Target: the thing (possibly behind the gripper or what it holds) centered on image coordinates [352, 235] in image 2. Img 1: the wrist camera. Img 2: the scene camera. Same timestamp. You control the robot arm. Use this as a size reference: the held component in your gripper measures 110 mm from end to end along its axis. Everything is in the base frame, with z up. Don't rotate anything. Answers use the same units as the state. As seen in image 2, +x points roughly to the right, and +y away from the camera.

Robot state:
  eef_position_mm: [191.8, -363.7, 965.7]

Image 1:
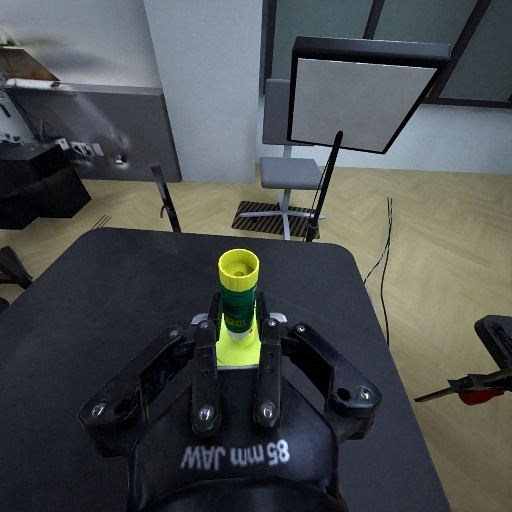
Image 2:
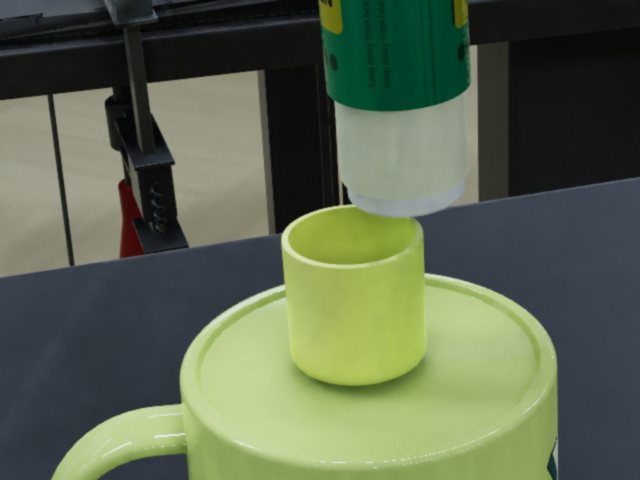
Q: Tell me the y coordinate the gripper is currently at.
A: -363.7 mm

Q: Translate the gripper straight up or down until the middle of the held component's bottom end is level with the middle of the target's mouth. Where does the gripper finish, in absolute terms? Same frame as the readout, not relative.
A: [191.8, -363.7, 956.3]
